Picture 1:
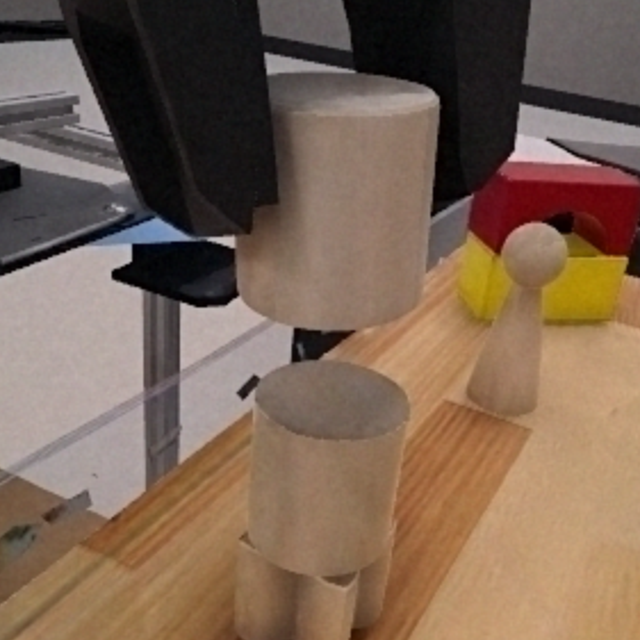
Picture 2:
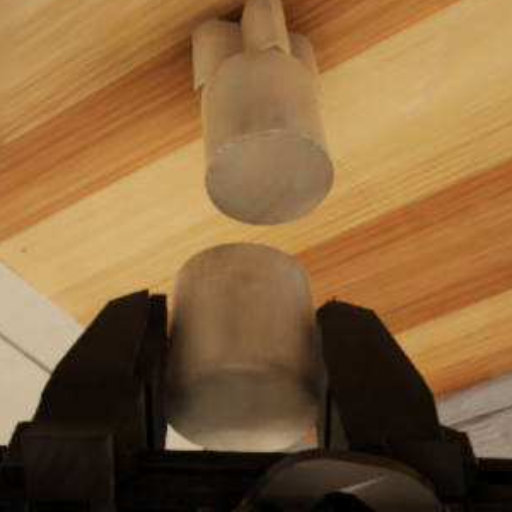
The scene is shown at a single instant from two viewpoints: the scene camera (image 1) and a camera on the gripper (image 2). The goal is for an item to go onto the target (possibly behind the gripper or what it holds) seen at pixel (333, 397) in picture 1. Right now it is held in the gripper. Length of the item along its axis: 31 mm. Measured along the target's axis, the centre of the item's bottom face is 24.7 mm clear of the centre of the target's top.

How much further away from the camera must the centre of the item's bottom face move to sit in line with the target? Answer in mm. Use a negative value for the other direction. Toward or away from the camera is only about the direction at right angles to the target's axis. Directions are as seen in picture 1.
10.0

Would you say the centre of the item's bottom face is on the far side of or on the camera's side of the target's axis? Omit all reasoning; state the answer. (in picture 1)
Camera's side
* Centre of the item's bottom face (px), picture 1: [330, 292]

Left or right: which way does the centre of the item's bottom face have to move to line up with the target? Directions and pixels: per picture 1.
Right

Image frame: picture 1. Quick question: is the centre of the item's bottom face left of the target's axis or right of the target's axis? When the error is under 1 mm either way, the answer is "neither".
Left

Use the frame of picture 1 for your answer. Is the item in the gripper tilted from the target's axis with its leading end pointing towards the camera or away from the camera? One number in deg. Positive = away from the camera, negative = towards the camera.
1

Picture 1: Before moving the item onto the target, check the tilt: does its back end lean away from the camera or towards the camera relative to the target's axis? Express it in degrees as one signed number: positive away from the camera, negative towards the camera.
-1
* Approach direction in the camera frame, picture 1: [-0.12, 0.87, 0.47]
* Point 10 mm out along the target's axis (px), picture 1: [339, 348]
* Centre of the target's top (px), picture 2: [269, 181]

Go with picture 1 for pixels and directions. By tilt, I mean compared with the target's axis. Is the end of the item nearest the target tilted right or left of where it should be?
right

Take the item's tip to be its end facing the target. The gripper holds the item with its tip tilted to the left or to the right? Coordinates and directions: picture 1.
The tip is tilted to the right.
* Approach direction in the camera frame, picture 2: [-0.02, -0.70, 0.72]
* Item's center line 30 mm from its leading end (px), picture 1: [335, 92]
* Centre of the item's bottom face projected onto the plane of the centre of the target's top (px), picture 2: [236, 205]
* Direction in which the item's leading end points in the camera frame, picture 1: [-0.04, 0.87, 0.49]
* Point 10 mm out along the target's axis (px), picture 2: [273, 212]
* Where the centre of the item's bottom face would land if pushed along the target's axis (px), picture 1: [316, 424]
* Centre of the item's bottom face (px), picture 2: [242, 288]
